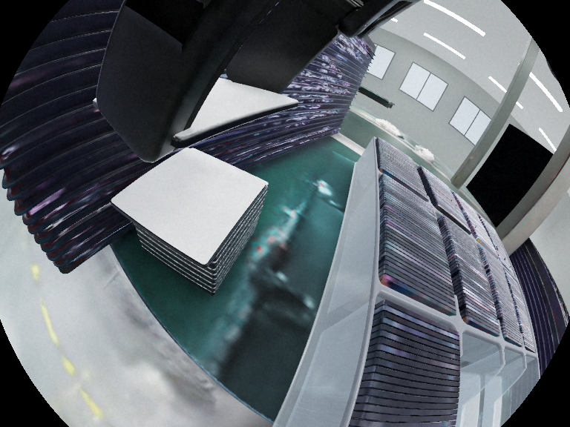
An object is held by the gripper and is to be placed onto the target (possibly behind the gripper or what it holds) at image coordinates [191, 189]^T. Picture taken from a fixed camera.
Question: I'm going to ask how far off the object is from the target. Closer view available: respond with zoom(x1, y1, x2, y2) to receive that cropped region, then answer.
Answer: zoom(10, 20, 360, 370)
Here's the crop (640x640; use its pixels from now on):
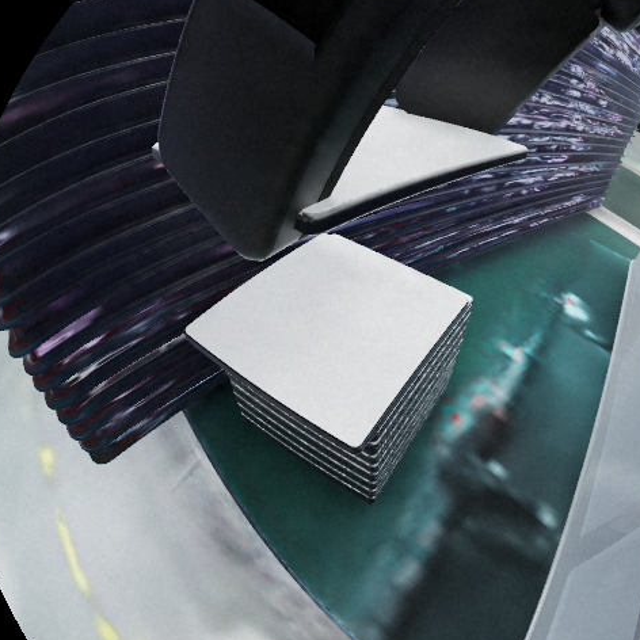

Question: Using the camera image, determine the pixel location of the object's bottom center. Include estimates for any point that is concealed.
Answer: (340, 142)

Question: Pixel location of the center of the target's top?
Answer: (332, 310)

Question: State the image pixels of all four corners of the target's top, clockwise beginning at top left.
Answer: (179, 330), (323, 230), (472, 299), (358, 453)

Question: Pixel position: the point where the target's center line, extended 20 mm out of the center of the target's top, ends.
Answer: (336, 225)

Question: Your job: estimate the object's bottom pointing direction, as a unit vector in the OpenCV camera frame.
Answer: [-0.25, 0.70, 0.67]

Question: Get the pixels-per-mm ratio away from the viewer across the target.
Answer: 3.2

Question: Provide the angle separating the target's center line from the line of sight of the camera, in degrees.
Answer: 49°

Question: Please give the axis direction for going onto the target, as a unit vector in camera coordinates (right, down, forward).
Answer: [-0.31, 0.68, 0.67]

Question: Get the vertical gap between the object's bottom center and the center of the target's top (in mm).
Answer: 35.2 mm

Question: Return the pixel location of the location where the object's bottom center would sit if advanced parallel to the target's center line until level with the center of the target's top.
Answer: (327, 309)

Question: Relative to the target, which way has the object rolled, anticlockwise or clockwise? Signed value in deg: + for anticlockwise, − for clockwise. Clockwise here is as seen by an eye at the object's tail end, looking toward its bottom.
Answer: -8

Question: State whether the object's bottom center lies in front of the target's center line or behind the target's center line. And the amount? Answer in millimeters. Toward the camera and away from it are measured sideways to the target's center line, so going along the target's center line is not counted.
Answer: Behind, 0.4 mm

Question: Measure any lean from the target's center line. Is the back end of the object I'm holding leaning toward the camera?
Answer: No.

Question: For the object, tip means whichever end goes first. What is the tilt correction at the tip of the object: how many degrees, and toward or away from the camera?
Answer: 2° away from the camera

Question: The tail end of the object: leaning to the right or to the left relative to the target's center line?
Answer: Left

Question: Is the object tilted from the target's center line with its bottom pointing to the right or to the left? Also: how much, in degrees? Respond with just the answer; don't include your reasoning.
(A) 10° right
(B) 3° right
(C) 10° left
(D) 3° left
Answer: B

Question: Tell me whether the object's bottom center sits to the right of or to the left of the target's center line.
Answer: Left

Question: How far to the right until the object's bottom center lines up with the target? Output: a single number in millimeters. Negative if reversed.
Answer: 1.0

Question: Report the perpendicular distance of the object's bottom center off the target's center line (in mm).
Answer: 1.1 mm
